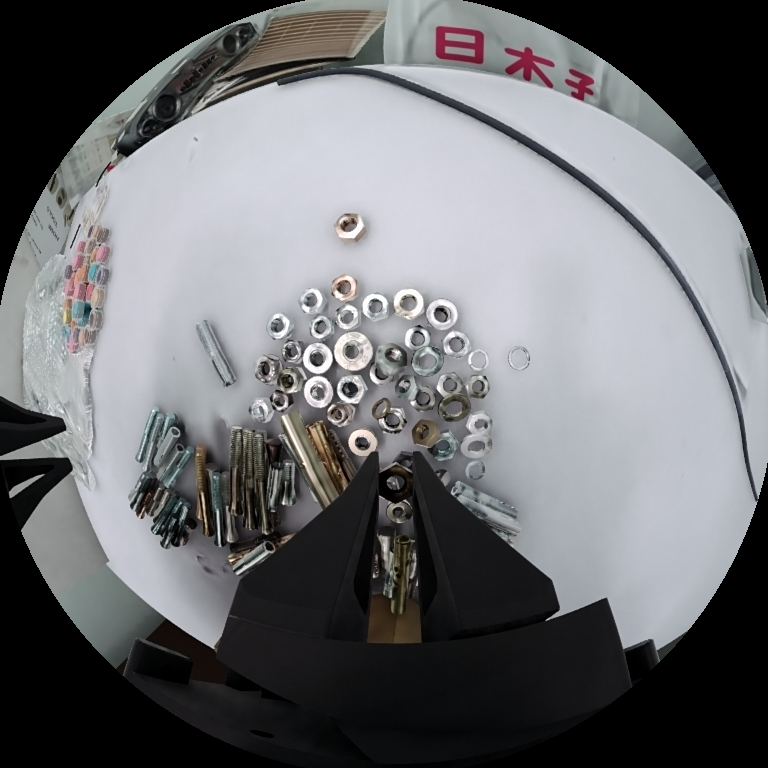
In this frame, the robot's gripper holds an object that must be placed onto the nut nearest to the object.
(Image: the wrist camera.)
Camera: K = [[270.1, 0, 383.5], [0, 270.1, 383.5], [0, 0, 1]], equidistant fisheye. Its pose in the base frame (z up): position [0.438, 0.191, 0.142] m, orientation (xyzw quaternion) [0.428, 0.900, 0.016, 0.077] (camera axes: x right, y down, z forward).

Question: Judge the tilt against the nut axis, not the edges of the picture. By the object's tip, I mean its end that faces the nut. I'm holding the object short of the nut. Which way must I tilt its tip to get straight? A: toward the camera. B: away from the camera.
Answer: A

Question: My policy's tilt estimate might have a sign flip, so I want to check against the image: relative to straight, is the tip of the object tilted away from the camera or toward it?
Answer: The tip is tilted away from the camera.

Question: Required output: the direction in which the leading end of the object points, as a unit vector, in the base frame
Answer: [0.25, 0.07, -0.97]

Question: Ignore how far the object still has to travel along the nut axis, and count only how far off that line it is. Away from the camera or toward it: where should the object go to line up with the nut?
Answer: Away from it

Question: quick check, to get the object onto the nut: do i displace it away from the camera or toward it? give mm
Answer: away from the camera, 5 mm

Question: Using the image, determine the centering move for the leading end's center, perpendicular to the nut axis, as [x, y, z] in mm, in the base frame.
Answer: [2.3, 5.5, 0.0]

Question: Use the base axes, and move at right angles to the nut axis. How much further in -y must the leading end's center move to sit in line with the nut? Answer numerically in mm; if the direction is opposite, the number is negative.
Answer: -6

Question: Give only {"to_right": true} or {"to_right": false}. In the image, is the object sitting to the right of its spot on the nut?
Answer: {"to_right": false}

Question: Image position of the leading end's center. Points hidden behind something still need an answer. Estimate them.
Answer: (395, 481)

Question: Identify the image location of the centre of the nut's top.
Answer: (405, 466)

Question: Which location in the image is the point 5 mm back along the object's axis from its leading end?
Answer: (395, 483)

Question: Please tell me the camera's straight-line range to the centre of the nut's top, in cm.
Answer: 14.7 cm

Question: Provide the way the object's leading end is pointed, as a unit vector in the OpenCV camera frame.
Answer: [0.02, 0.14, 0.99]

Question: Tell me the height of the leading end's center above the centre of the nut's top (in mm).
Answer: 30 mm

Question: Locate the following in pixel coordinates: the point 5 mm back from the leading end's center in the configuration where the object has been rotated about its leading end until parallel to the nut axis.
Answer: (394, 486)

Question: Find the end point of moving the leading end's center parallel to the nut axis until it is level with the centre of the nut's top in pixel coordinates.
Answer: (400, 456)

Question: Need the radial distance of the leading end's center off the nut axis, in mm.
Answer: 6 mm
